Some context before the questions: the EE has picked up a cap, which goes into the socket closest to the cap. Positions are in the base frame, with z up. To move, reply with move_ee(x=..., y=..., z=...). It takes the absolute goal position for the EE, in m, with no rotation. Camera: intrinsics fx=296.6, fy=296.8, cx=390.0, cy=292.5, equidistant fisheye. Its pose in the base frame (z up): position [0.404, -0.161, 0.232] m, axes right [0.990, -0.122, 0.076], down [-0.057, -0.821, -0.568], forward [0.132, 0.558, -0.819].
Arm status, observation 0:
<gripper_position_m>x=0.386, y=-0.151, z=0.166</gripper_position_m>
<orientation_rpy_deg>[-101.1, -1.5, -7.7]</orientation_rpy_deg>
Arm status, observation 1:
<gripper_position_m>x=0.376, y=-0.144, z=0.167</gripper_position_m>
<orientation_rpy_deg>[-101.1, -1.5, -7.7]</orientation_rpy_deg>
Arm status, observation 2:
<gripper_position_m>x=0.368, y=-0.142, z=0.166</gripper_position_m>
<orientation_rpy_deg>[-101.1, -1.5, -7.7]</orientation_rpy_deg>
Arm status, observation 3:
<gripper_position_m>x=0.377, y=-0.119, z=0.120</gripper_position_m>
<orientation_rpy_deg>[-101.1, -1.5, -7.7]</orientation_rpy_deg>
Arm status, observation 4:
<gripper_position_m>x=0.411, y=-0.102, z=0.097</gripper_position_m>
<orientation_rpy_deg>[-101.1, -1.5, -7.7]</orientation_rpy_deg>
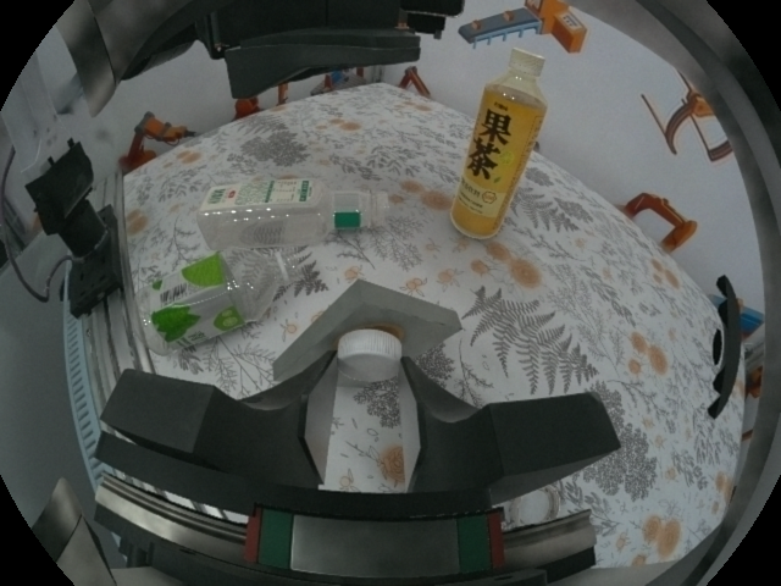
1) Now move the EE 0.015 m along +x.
move_ee(x=0.426, y=-0.102, z=0.097)
